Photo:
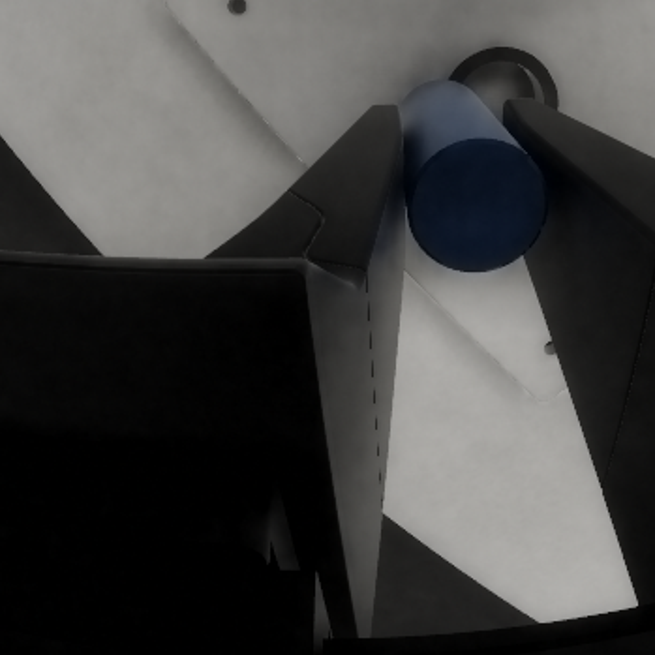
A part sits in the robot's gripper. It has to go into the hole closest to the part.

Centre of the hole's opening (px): (500, 106)
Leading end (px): (441, 123)
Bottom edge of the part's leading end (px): (440, 167)
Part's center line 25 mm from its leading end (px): (457, 156)
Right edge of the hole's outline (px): (545, 105)

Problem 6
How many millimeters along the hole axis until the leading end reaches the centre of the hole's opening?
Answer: Unclear from nearly end-on: roughly 0 to 5 mm. A look from the side would settle it.
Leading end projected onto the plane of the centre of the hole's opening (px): (440, 122)

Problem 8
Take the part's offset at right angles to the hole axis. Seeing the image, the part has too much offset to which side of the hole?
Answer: The left

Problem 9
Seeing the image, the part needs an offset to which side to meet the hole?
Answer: The right

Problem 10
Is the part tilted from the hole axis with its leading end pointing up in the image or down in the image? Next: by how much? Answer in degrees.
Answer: 0.2 deg up

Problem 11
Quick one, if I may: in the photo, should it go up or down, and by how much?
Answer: Up, 3 mm
